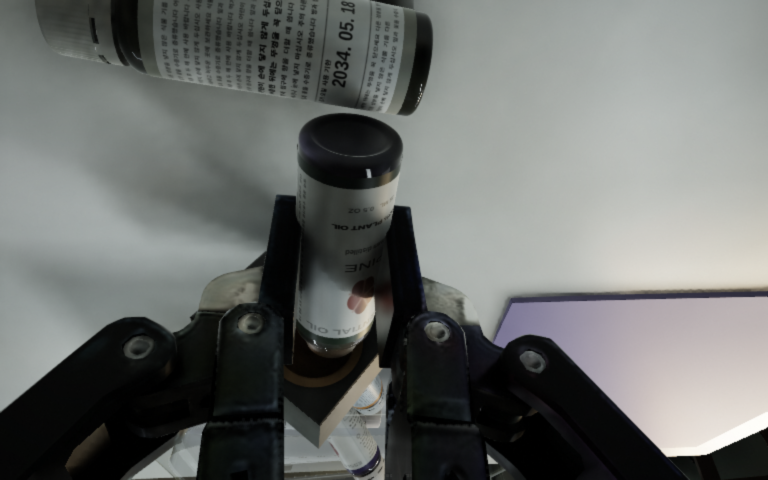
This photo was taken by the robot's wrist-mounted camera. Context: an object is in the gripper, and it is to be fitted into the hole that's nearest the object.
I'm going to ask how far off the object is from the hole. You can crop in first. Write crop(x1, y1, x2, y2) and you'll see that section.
crop(130, 30, 580, 480)
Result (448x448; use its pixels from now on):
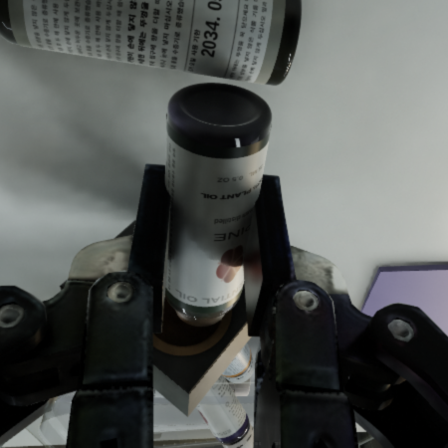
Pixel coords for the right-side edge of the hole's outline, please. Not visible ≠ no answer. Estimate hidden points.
(223, 310)
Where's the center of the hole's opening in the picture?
(184, 308)
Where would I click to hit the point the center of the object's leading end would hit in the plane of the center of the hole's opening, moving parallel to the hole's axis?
(200, 310)
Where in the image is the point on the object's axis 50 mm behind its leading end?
(214, 176)
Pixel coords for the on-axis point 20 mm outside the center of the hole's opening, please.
(185, 279)
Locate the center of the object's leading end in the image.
(200, 305)
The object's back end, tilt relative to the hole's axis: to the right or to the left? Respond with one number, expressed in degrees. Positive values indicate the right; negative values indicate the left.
1.1
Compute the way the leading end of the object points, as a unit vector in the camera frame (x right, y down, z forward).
[-0.13, 0.76, 0.63]
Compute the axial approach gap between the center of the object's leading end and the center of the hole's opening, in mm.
3.5 mm
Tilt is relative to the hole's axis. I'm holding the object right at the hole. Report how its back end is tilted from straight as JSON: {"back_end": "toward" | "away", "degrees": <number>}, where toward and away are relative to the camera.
{"back_end": "away", "degrees": 14.6}
